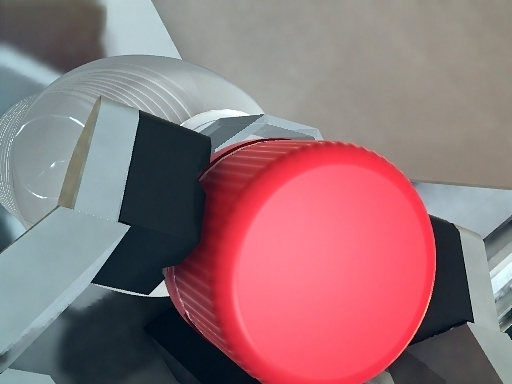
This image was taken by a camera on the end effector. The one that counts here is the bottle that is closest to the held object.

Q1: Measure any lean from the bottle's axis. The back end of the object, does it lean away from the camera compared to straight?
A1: No

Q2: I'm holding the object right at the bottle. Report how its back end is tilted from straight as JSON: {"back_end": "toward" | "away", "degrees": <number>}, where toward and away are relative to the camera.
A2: {"back_end": "toward", "degrees": 4}

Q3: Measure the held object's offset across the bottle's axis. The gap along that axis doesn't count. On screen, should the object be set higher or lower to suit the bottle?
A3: higher

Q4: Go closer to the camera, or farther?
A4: Farther.

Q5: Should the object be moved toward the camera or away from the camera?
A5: away from the camera
